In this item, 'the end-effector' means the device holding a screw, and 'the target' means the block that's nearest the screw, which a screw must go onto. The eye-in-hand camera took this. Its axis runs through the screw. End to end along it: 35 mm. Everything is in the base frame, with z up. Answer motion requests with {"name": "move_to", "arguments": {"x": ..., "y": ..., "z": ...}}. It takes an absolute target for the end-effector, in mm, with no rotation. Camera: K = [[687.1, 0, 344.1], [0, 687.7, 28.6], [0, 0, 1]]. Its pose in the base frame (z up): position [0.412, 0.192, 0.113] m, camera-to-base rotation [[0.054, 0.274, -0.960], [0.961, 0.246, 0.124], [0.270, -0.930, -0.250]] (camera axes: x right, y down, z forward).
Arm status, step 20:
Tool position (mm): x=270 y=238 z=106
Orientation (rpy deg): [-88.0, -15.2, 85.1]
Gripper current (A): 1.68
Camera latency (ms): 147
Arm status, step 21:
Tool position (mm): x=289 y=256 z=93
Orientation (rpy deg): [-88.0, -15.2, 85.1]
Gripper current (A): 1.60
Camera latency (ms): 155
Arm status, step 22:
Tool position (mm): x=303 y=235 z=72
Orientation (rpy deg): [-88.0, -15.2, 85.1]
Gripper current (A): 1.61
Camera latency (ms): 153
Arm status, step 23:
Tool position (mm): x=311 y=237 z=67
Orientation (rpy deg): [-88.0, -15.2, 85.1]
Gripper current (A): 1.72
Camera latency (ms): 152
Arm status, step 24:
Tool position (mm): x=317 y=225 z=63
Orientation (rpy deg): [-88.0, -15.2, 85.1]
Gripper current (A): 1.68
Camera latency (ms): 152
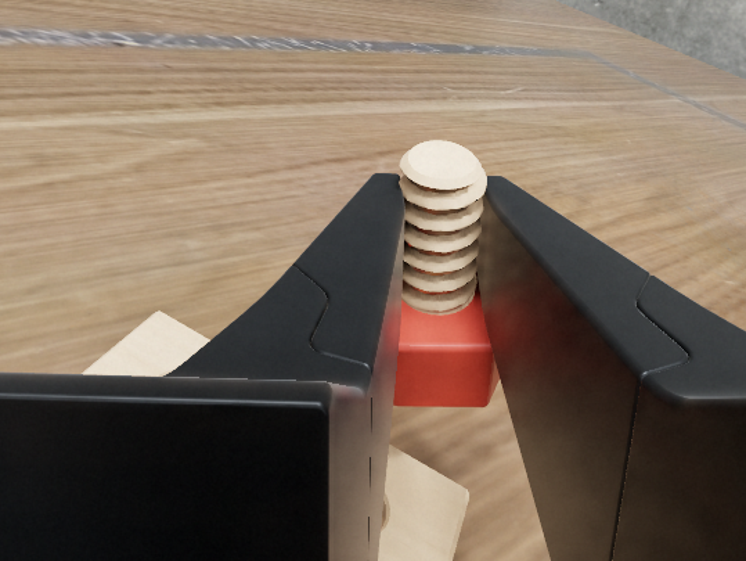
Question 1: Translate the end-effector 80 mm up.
{"name": "move_to", "arguments": {"x": 317, "y": 225, "z": 143}}

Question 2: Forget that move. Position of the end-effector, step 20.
x=270 y=238 z=106

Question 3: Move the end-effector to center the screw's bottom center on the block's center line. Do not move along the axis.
{"name": "move_to", "arguments": {"x": 327, "y": 202, "z": 63}}
